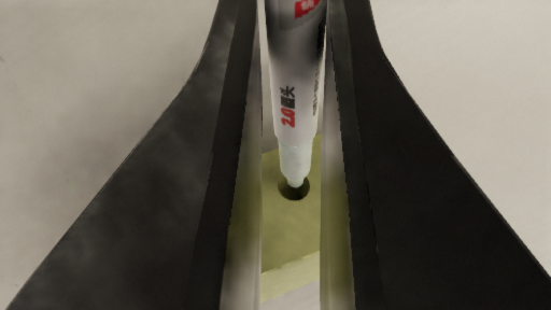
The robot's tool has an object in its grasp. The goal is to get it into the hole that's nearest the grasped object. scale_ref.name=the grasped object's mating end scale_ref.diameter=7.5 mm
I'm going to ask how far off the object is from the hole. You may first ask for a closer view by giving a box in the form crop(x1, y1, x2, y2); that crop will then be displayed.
crop(230, 130, 340, 240)
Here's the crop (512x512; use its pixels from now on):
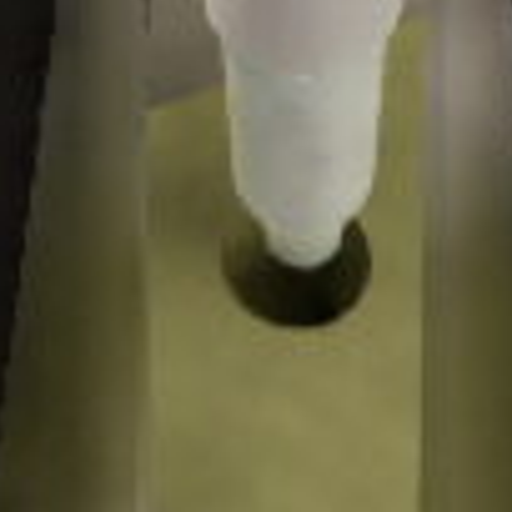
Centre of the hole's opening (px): [295, 258]
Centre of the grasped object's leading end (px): [303, 260]
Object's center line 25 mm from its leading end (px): [303, 68]
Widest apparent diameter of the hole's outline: 152 px
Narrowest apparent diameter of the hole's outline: 137 px
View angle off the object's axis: 24°
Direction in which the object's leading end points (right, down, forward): [0.03, 0.45, 0.89]
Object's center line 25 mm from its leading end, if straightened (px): [362, 66]
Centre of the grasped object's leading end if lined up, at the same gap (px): [297, 253]

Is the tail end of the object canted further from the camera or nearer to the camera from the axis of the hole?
Nearer

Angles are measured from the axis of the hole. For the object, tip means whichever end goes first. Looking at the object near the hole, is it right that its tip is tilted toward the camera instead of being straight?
No

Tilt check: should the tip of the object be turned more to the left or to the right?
left

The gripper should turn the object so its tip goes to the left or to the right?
So the tip goes to the left.

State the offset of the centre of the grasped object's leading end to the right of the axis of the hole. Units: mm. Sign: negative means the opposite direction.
0.5

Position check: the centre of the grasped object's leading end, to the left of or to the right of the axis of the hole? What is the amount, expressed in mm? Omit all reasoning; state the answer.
Right, 0.5 mm
